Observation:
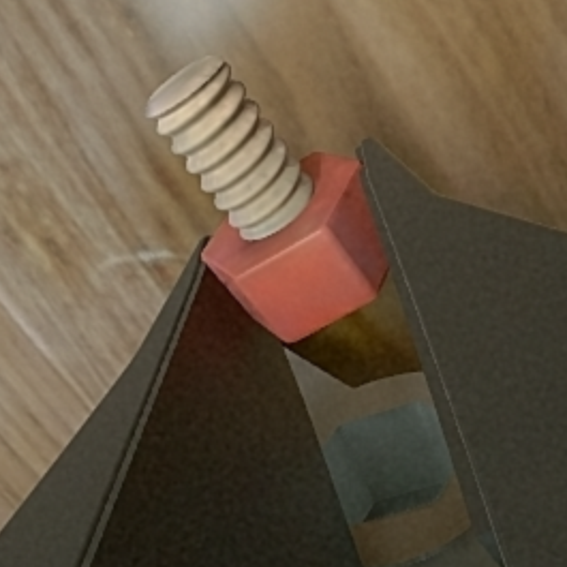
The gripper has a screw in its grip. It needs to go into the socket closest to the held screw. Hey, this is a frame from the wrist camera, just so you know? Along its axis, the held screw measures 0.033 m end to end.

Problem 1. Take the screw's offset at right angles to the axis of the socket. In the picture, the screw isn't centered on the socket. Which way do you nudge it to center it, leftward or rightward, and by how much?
Leftward, 3 mm

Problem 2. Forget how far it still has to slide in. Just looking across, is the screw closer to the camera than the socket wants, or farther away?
farther away

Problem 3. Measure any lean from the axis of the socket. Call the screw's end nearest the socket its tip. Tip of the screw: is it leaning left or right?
Right.

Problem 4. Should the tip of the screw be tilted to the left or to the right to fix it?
The tip should be tilted to the left.

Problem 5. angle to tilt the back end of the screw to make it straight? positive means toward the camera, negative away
-4°

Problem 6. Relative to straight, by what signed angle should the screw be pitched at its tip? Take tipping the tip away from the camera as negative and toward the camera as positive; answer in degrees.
+4°
